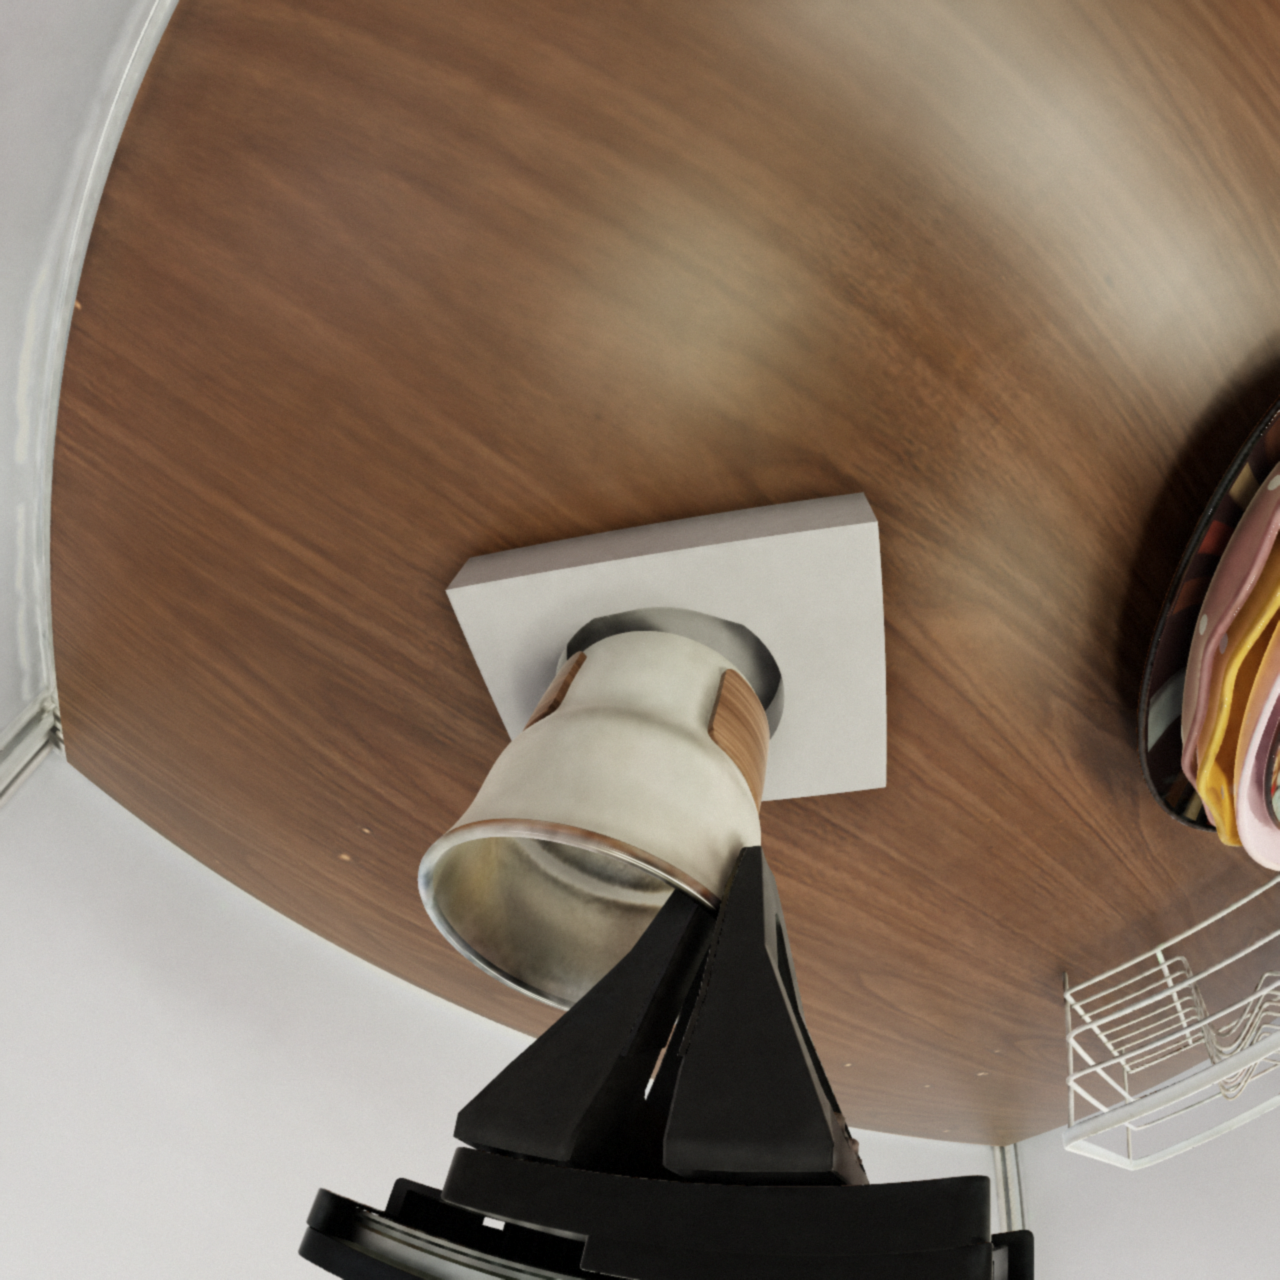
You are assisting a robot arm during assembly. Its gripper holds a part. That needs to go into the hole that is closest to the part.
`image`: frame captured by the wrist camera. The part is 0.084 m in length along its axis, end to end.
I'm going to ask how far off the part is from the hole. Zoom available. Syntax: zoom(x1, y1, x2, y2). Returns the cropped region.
zoom(380, 390, 1030, 1040)
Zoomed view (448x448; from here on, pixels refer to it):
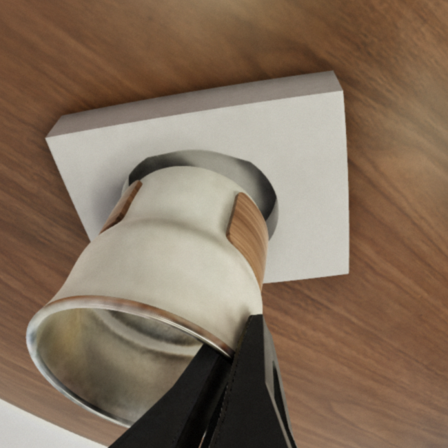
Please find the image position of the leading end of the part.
(193, 226)
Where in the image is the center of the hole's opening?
(198, 213)
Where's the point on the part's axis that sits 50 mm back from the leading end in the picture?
(163, 308)
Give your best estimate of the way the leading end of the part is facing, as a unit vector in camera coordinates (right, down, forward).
[0.24, -0.52, 0.82]
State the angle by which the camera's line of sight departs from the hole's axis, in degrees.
39°
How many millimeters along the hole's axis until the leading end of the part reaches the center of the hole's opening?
3.8 mm
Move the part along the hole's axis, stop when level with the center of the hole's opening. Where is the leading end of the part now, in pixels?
(194, 221)
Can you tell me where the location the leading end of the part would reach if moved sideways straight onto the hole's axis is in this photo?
(197, 219)
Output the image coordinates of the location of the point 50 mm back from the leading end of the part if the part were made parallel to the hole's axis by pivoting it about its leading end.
(179, 312)
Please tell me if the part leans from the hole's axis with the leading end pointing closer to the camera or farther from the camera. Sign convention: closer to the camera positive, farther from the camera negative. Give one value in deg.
-1
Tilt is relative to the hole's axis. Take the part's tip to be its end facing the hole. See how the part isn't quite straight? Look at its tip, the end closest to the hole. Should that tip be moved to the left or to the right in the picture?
Left
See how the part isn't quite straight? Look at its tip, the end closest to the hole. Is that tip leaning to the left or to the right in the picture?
Right
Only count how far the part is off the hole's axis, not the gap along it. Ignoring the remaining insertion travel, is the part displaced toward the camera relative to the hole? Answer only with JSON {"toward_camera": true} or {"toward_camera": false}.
{"toward_camera": false}
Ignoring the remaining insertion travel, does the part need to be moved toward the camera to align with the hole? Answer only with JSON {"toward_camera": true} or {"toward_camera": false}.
{"toward_camera": true}
